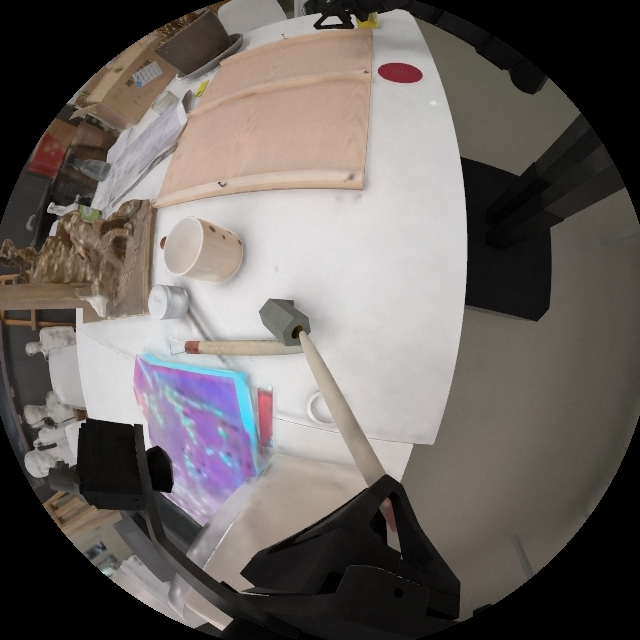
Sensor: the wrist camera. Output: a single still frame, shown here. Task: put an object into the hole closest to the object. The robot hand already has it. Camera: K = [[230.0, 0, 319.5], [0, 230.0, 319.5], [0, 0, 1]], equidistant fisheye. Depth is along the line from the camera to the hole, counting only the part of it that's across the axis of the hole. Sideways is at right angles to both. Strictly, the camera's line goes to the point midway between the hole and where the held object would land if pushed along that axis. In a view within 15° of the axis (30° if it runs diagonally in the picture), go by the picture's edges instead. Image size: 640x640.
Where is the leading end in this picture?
(301, 333)
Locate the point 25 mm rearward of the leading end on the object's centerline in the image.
(308, 347)
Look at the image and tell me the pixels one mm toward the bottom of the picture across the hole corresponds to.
0.9
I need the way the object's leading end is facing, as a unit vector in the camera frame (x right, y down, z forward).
[-0.34, -0.52, 0.78]
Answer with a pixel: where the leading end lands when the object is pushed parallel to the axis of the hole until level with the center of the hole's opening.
(298, 330)
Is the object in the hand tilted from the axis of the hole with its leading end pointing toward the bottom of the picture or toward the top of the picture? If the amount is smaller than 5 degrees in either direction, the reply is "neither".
up
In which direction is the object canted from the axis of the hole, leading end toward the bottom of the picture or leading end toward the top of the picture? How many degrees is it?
up, 15.4 degrees
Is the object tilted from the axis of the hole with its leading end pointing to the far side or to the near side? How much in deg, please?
far side, 10.4 degrees
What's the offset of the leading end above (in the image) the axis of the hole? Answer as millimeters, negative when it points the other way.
2.2
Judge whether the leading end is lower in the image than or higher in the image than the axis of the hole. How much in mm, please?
higher, 2.2 mm
